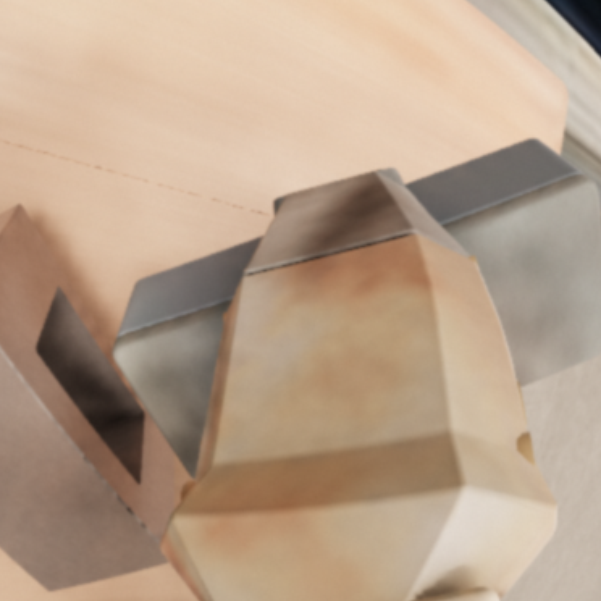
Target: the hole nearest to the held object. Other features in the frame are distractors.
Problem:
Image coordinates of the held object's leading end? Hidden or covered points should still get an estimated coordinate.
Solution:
[161, 385]

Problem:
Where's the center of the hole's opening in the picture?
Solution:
[97, 386]

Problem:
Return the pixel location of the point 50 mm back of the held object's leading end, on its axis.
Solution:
[330, 335]

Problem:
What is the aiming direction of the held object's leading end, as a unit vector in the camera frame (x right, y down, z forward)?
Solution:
[-0.92, 0.33, 0.19]

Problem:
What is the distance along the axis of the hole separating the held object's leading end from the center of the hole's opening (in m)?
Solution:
0.0175 m

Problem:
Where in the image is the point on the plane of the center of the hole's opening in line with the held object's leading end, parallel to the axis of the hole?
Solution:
[108, 405]

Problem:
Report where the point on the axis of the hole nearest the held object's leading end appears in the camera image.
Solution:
[150, 365]

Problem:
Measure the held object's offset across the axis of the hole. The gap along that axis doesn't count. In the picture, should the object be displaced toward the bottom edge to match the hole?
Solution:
No

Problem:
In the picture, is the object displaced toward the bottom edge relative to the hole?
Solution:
Yes

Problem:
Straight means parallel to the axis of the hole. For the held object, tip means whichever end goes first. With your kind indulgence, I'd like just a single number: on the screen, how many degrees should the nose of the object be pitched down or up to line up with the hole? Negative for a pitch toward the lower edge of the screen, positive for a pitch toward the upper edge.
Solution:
-5°

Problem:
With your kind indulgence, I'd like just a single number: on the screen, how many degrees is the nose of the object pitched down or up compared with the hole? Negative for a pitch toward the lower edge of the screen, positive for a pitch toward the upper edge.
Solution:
+5°

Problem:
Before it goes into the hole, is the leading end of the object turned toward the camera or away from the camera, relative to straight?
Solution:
away

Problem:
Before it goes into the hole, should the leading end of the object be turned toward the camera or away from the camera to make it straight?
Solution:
toward
